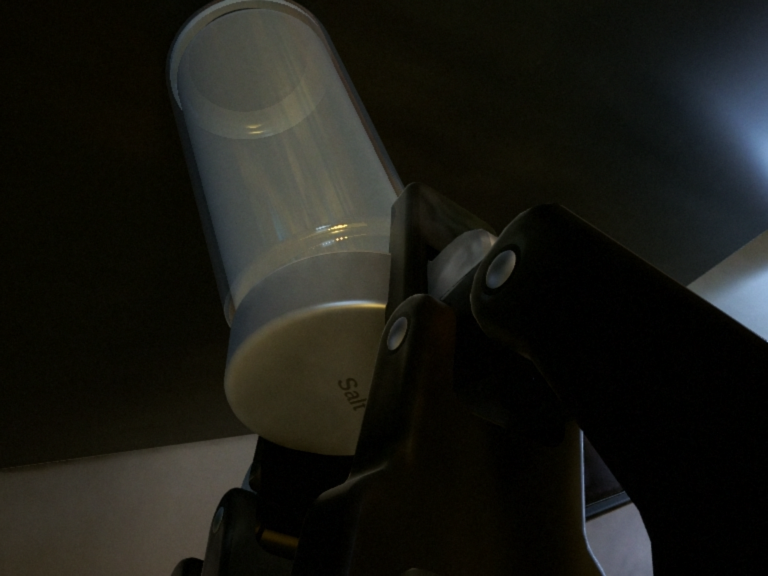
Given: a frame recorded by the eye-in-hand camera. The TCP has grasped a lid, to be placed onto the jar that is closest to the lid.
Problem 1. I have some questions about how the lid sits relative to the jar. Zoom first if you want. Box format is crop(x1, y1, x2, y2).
crop(170, 60, 600, 490)
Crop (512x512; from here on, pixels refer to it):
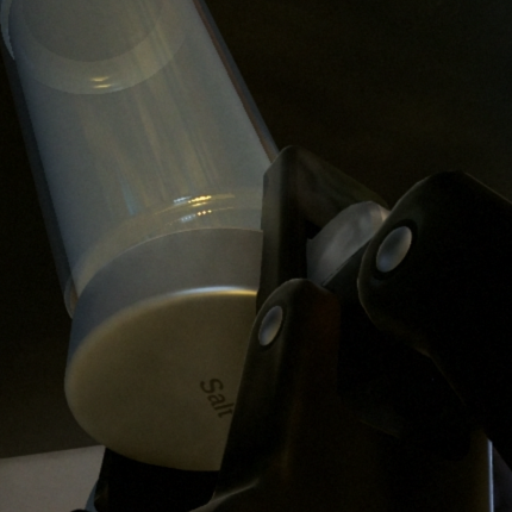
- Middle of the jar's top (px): (199, 284)
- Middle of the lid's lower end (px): (214, 329)
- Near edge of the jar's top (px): (173, 216)
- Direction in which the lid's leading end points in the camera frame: [-0.09, -0.70, 0.71]
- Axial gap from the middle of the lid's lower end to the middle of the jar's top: 9 mm
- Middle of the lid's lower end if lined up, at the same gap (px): (215, 329)
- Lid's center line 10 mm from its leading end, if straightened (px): (235, 384)
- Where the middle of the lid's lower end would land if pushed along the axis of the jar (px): (198, 284)

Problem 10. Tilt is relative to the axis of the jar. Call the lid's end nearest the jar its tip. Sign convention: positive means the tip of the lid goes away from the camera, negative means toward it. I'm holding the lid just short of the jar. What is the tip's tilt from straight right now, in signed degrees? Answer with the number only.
17

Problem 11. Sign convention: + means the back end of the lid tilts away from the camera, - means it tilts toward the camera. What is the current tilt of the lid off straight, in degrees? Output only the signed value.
-17

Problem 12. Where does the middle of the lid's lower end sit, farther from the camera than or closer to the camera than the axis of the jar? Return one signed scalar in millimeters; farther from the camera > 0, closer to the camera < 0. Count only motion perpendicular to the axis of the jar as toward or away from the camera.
0

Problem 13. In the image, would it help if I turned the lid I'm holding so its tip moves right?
No
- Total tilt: 21 deg
